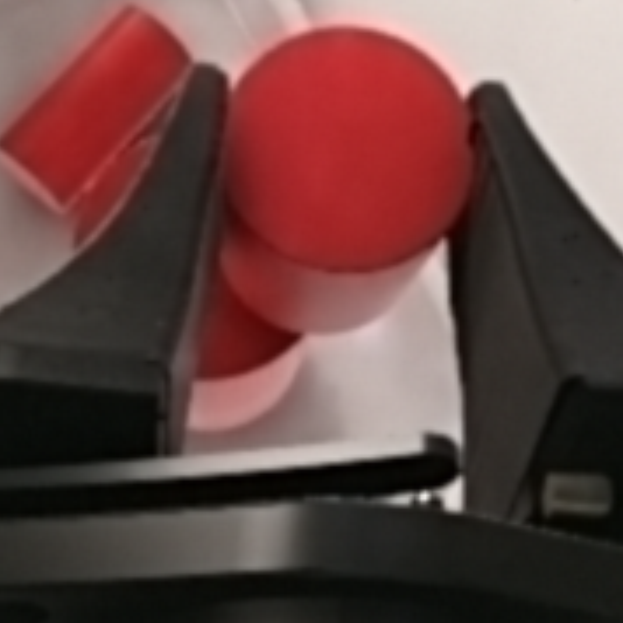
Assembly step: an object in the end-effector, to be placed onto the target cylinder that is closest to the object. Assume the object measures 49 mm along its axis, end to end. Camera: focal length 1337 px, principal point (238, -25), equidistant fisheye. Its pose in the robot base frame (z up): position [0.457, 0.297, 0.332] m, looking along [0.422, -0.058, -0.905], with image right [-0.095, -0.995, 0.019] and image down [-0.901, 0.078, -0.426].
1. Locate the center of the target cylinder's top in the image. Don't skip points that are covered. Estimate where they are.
(203, 250)

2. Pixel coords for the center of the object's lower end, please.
(320, 233)

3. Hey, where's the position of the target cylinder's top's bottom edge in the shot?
(202, 381)

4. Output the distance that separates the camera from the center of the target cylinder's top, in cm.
22.9 cm

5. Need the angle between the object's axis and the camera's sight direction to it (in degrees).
15

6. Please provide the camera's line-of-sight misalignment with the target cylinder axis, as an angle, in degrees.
13

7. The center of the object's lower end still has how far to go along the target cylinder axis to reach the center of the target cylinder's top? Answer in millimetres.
Unclear when looking along the axis: roughly 0 to 15 mm. A side view would settle it.

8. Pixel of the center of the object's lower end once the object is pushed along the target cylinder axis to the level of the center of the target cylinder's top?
(318, 239)

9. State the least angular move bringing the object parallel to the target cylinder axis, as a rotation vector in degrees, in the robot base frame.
[0, 0, 0]

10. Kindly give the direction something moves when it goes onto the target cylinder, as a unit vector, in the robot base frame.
[0.00, 0.00, -1.00]

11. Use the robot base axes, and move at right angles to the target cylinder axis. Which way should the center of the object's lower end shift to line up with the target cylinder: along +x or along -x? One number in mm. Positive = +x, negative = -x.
0

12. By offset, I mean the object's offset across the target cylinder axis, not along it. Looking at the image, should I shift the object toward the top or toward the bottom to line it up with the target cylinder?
Shift it toward the bottom of the image.

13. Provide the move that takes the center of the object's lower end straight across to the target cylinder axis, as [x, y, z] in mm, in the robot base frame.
[0.0, 19.6, 0.0]
